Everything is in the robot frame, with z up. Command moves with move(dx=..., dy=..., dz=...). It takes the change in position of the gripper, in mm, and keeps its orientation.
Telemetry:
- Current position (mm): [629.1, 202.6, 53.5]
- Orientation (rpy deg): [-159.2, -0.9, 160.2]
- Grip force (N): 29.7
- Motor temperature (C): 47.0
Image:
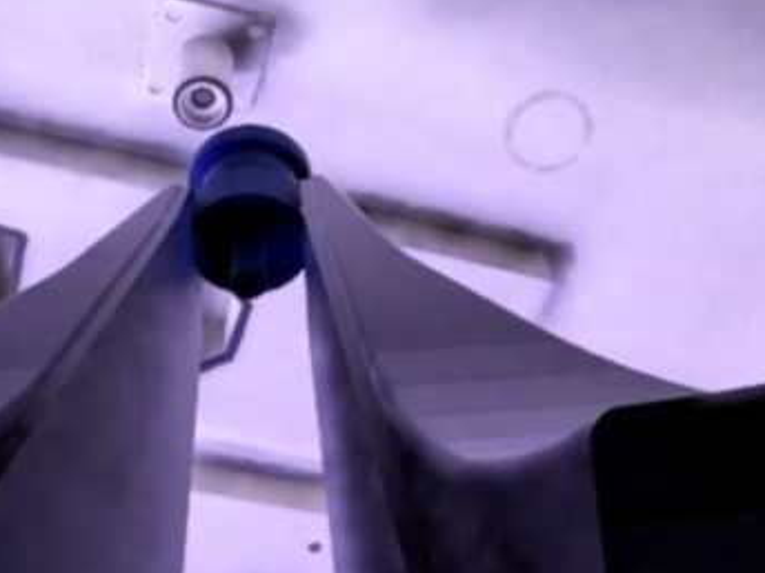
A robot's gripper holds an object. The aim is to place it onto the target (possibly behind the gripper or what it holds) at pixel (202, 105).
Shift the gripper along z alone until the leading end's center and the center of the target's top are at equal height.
move(dx=0.0, dy=0.0, dz=-23.1)
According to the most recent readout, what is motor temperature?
47.0 C
